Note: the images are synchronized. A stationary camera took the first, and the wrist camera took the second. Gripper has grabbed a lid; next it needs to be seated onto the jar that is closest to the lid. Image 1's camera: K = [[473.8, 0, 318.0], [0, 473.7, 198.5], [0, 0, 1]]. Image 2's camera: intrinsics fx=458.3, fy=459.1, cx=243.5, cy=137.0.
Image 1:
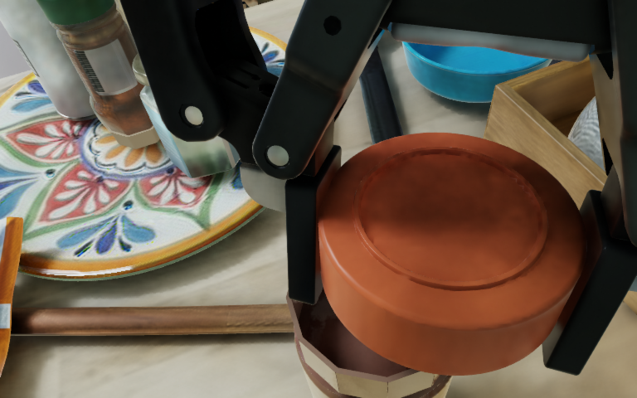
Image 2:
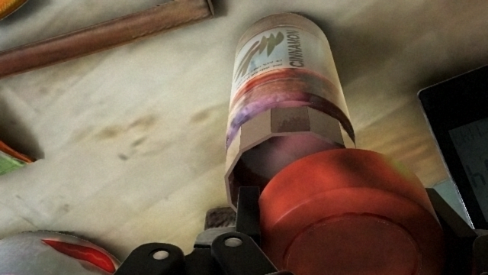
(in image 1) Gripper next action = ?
Tilt the lid's rear end 4.0° toward the viewer, pivoting on its leading end. Move the lid 15.1 mm to the left. Then slide it straight on.
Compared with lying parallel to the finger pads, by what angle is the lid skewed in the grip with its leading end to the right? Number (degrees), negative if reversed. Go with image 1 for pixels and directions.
1.4
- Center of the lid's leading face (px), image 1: (436, 262)
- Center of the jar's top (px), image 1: (375, 290)
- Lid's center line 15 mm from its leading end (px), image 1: (443, 224)
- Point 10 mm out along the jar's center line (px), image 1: (375, 272)
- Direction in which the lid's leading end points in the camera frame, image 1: [0.07, 0.68, 0.73]
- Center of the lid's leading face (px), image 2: (340, 220)
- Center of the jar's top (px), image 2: (292, 187)
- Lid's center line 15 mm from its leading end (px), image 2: (347, 252)
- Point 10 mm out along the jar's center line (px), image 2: (294, 206)
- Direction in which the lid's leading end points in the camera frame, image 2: [0.03, -0.50, 0.86]
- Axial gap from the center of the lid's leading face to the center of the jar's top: 18.1 mm
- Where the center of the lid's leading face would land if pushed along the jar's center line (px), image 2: (334, 185)
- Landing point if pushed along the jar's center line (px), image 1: (430, 297)
